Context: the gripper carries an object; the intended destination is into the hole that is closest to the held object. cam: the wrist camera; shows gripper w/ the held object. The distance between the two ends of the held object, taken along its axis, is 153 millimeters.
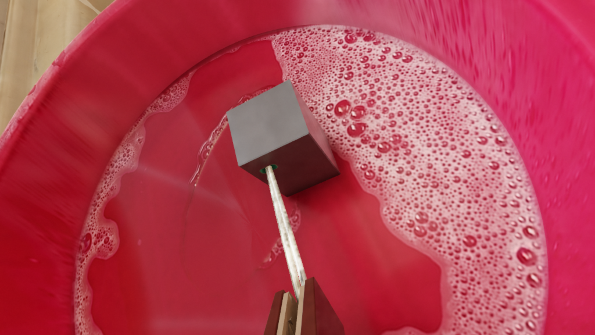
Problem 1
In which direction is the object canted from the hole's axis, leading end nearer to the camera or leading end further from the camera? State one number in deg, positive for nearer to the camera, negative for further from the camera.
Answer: -8

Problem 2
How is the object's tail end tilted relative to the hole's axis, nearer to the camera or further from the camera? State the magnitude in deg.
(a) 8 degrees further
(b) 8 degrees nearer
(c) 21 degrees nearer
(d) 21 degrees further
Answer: b
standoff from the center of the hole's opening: 2.1 mm
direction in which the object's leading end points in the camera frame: [-0.27, -0.78, 0.56]

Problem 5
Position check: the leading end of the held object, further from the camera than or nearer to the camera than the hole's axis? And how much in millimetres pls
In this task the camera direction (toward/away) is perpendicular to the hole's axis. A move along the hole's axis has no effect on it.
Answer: 6.4 mm nearer

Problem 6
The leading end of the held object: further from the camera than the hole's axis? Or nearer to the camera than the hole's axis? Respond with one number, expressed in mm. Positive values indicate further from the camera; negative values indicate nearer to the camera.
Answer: -6.4
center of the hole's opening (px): (268, 169)

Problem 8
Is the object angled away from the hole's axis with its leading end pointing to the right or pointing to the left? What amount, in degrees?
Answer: 0 degrees

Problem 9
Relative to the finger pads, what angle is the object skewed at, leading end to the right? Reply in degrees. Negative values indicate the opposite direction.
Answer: 0
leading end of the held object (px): (268, 166)
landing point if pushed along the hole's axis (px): (267, 162)
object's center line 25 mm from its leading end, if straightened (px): (281, 216)
